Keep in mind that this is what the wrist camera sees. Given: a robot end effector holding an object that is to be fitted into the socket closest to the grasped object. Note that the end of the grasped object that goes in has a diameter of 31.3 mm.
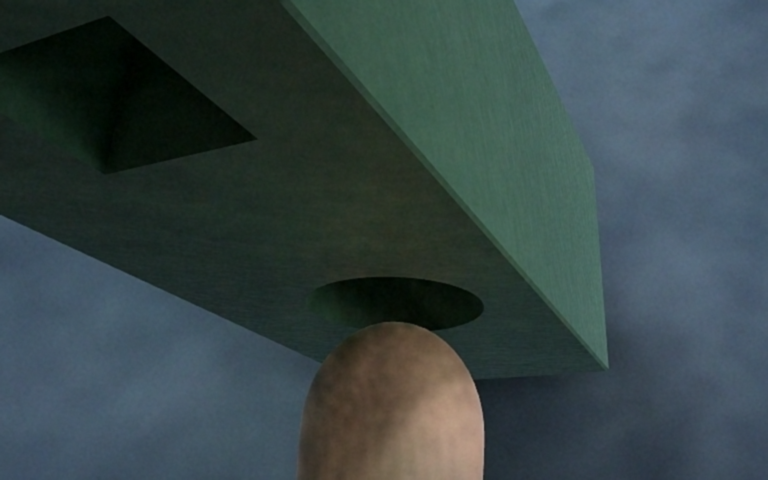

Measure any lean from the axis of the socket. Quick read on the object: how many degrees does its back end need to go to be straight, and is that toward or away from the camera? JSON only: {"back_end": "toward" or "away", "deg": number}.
{"back_end": "toward", "deg": 4}
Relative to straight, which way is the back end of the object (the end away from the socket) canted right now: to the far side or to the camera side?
Far side
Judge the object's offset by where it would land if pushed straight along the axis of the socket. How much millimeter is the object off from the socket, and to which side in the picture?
0.7 mm to the right
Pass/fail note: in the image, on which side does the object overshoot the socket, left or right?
Right
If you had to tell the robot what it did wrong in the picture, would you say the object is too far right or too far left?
I'd say it's too far right.
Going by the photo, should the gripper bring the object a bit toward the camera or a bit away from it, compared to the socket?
A bit away from the camera, 3.4 mm.
